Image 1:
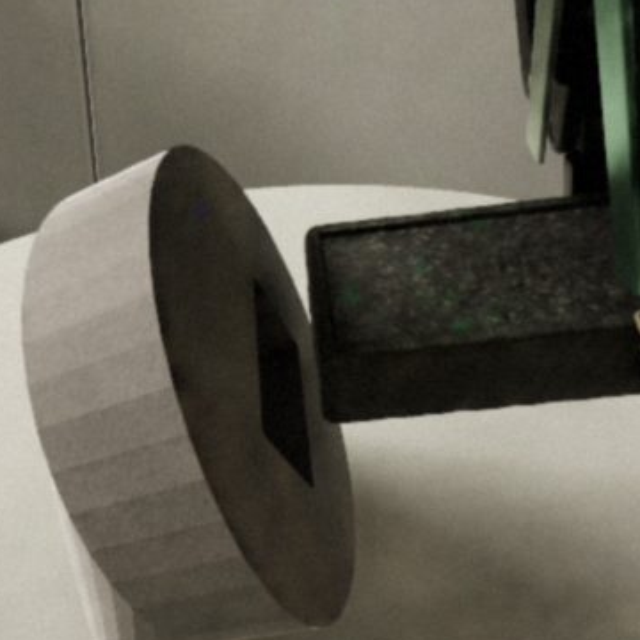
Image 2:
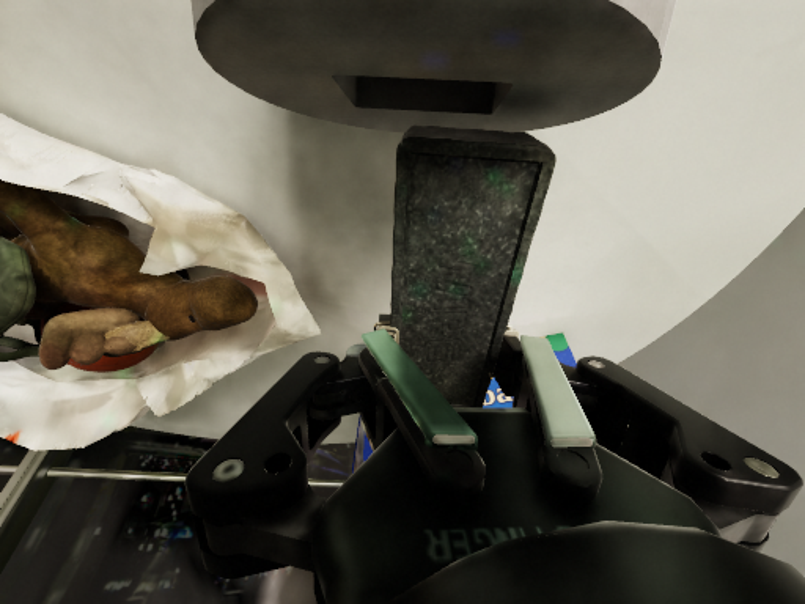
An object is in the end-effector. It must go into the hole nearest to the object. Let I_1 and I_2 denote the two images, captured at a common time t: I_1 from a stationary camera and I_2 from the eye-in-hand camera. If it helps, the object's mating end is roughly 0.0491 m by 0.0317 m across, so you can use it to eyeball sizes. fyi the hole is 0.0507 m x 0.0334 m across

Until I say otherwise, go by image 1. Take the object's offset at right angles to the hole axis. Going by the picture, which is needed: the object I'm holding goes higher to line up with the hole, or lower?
lower
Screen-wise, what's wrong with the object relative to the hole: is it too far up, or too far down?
It's too far up on the screen.
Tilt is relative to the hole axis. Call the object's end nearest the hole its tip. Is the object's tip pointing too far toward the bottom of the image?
No
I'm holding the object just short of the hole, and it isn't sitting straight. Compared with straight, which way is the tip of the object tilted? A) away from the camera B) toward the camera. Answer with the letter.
B
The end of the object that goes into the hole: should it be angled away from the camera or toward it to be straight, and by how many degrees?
Away from the camera, 13°
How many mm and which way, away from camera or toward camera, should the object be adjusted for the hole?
13.4 mm toward the camera.
